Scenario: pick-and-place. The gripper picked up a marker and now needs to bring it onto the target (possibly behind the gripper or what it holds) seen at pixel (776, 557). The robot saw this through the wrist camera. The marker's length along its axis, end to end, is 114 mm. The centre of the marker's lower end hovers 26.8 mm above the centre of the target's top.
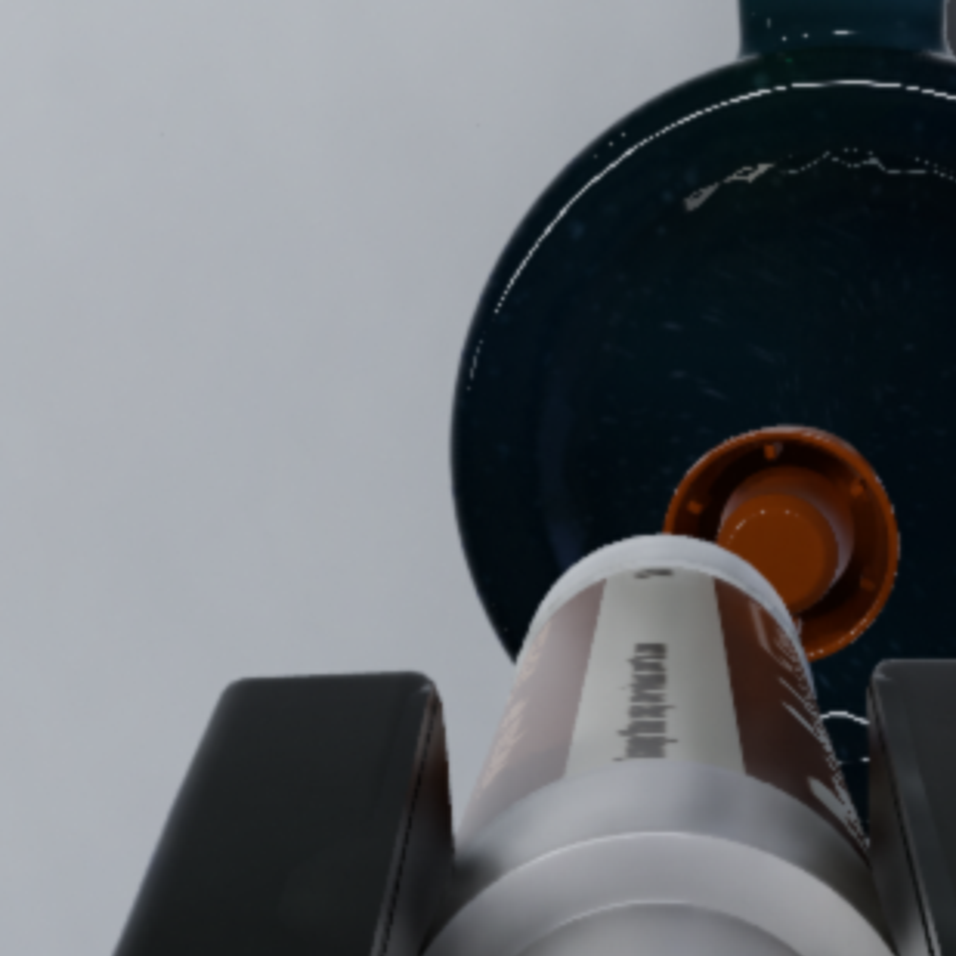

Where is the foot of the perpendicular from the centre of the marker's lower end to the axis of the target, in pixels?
(753, 608)
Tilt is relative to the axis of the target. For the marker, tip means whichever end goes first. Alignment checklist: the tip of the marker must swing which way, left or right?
right
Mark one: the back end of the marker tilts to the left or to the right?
right
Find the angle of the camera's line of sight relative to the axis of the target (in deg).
7.6°
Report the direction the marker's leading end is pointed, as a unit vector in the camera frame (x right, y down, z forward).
[-0.05, -0.19, 0.98]
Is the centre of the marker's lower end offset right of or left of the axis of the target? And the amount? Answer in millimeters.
left, 5.8 mm
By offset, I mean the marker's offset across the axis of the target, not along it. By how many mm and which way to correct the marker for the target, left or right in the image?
5.8 mm right
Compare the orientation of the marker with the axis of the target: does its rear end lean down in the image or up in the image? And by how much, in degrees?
up, 1.4°
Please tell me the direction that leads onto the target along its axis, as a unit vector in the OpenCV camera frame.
[0.05, -0.21, 0.98]
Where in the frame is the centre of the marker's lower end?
(663, 673)
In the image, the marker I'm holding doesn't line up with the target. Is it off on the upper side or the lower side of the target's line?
lower
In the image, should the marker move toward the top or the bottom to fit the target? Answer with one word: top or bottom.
top
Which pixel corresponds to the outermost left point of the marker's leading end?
(523, 674)
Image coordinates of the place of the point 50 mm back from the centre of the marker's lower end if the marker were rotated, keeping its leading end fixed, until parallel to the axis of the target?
(557, 853)
